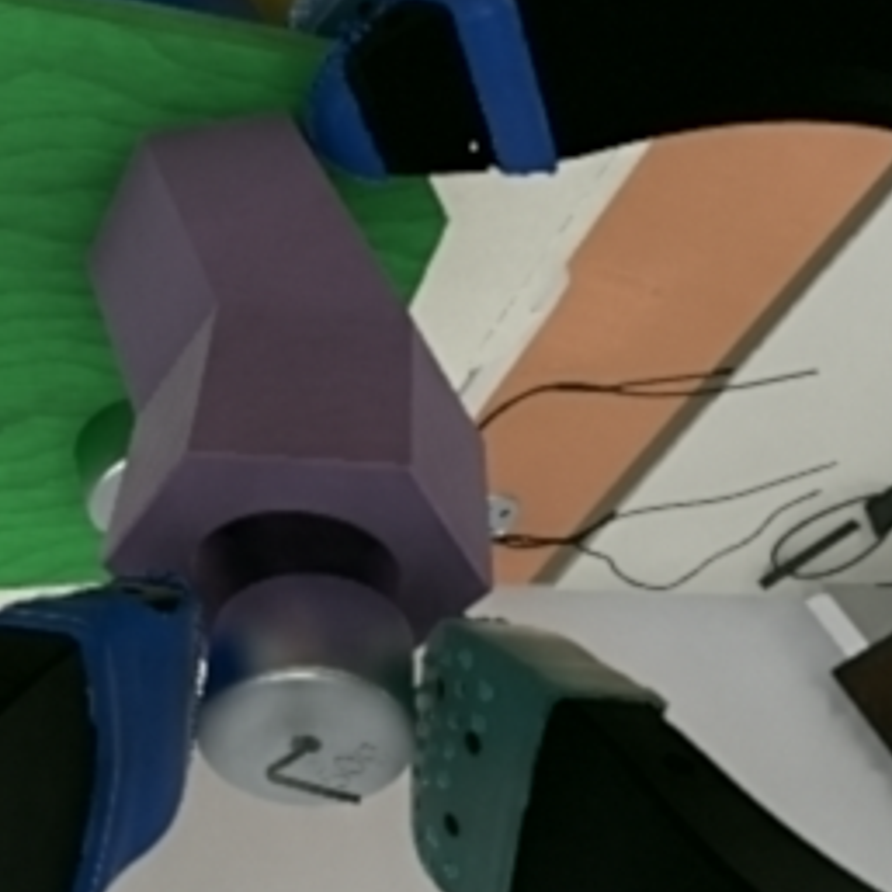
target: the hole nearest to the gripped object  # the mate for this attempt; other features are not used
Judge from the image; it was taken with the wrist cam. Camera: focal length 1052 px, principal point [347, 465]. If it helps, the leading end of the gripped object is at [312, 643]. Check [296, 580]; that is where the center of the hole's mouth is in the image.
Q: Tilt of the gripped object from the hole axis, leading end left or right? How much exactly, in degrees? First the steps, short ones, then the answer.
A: Leading end at [312, 643]
20 mm back along its center line: [302, 786]
If it were straight, that would be at [299, 799]
The difference has a component of 1.3 px right
At about 9.37 px/mm, that's 1.3 / 9.37 = 0.1 mm
Its back end leans asin(0.1 / 20) = 0° that way
Final answer: 0°
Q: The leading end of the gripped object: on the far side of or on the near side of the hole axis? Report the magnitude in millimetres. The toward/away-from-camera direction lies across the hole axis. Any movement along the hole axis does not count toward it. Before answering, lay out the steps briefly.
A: Leading end at [312, 643], hole at [296, 580]
Gap along the axis ≈ 4.6 mm
Pushed straight in, it lands at [315, 612]
Its miss has a component of 30.9 px to the far side
Scale that way ≈ 4.91 px/mm
Offset = 30.9 / 4.91 = 6.3 mm
Final answer: 6.3 mm to the far side
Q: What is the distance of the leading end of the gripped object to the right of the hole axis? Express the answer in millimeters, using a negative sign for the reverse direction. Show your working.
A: Leading end at [312, 643], hole at [296, 580]
Gap along the axis ≈ 4.6 mm
Pushed straight in, it lands at [315, 612]
Its miss has a component of 21.7 px right
Scale that way ≈ 8.23 px/mm
Offset = 21.7 / 8.23 = 2.6 mm
Final answer: 2.6
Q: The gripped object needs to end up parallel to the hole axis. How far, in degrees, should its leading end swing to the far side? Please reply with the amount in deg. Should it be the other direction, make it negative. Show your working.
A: Leading end at [312, 643]
20 mm back along its center line: [302, 786]
If it were straight, that would be at [299, 799]
The difference has a component of 12.0 px to the near side
At about 4.33 px/mm, that's 12.0 / 4.33 = 2.8 mm
Its back end leans asin(2.8 / 20) = 8° that way, so its leading end points to the far side
Final answer: -8
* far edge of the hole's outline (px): [291, 640]
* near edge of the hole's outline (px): [301, 510]
